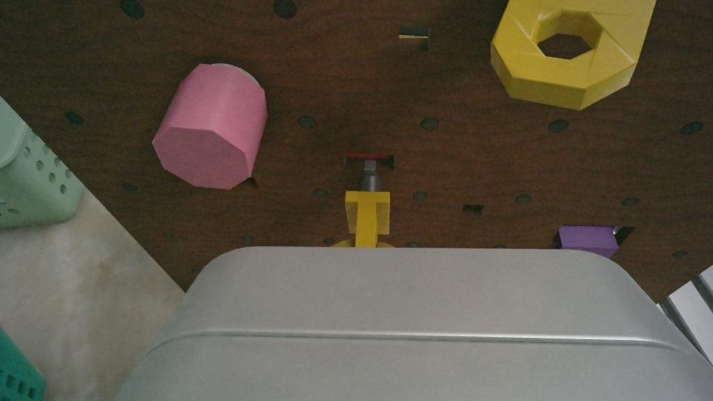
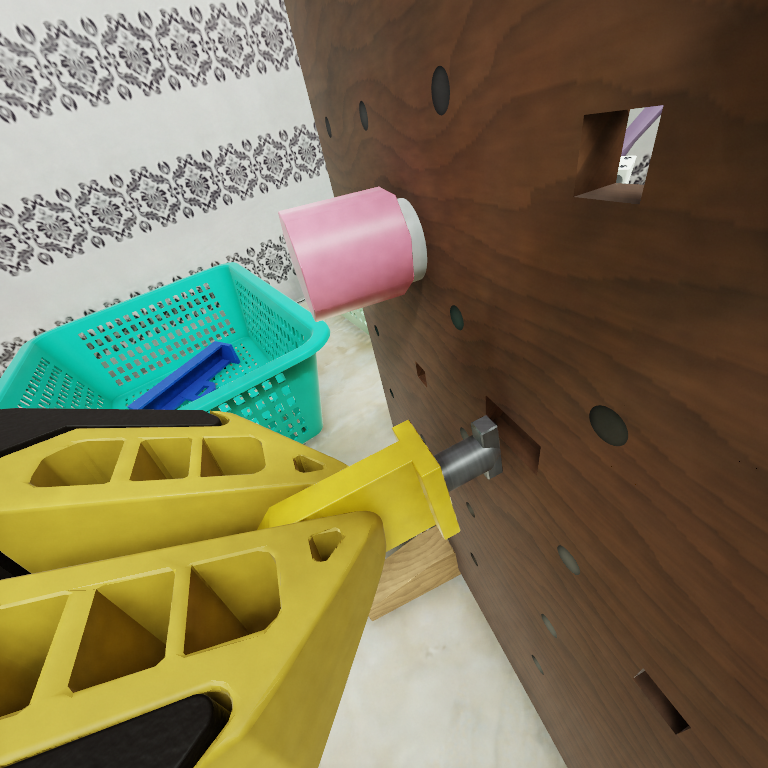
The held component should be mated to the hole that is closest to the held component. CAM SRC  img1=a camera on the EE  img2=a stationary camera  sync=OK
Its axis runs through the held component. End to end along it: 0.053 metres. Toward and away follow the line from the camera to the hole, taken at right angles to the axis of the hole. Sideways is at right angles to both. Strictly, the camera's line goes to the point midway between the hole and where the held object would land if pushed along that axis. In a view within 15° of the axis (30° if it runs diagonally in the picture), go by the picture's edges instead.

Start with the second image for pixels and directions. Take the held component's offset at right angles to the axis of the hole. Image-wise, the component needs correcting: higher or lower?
Higher

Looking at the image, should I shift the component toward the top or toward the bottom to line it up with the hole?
Shift it toward the top of the image.

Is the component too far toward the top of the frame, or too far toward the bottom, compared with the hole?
Too far toward the bottom

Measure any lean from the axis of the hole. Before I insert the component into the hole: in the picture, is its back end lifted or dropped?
Dropped

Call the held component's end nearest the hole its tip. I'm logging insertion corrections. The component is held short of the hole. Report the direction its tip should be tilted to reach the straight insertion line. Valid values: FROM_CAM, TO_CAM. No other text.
FROM_CAM
